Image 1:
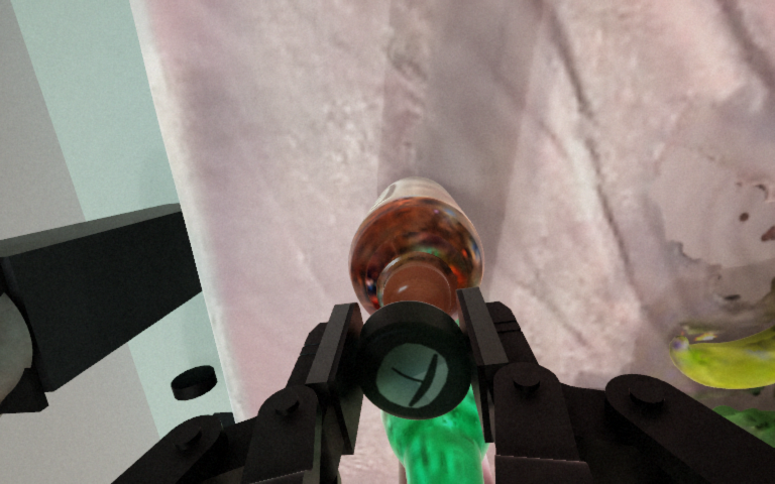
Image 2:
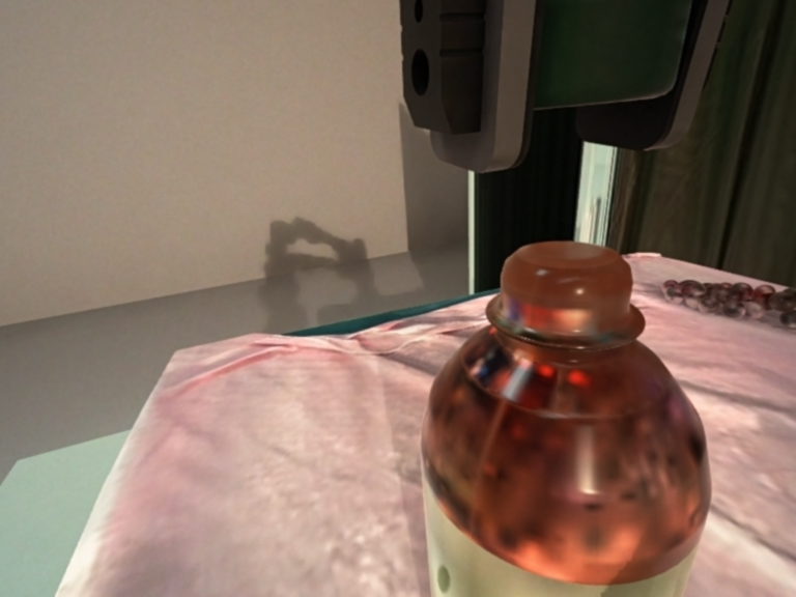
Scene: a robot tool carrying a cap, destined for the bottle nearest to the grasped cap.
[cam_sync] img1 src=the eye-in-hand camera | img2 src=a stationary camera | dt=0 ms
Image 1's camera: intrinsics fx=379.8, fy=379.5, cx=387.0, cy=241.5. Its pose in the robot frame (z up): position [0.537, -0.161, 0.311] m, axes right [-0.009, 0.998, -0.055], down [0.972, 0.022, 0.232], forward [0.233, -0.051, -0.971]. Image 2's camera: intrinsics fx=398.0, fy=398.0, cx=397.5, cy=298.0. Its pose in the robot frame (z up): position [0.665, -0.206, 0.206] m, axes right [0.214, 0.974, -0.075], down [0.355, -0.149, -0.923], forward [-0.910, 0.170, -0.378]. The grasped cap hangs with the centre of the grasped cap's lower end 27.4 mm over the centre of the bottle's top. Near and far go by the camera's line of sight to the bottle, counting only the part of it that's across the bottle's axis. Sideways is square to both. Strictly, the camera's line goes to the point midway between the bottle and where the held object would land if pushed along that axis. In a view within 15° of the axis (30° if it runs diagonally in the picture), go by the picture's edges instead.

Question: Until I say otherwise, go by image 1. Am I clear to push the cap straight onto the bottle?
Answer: Not yet. Tilt the cap's tail end 3° closer to the camera, pivoting on its leading end. Shift the cap 2.3 mm right. Then guide it straight on.
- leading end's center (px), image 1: [411, 343]
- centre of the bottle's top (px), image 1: [417, 305]
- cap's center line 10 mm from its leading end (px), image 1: [411, 363]
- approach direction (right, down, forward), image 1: [0.05, -0.23, 0.97]
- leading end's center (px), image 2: [569, 106]
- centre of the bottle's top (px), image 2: [565, 249]
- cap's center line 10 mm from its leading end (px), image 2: [576, 41]
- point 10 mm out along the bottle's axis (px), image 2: [570, 201]
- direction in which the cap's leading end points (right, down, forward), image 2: [0.08, 0.90, 0.44]
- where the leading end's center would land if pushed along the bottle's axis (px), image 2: [557, 251]
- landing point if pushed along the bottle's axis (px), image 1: [411, 306]
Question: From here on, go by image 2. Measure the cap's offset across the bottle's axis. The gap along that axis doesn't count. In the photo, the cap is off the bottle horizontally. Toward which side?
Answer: The left side
